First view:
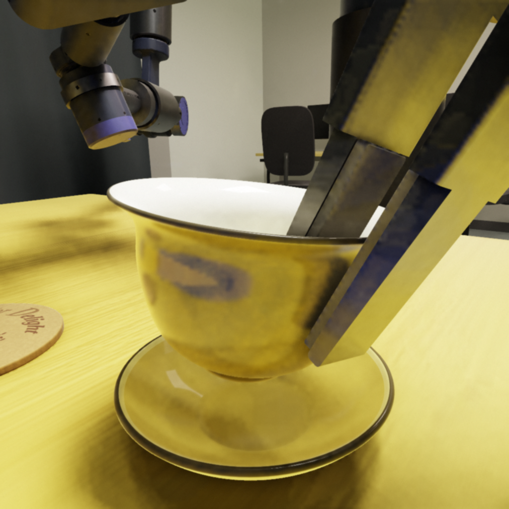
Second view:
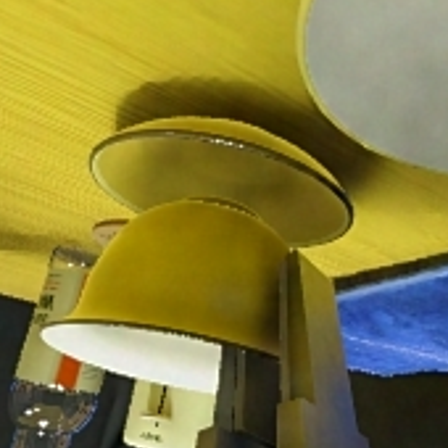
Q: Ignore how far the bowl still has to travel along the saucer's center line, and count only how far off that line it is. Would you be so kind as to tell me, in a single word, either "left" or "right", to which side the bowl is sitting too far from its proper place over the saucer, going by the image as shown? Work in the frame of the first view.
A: left
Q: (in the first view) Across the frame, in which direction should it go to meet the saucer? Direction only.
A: right
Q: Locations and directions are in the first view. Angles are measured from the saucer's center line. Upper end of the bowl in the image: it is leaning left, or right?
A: right
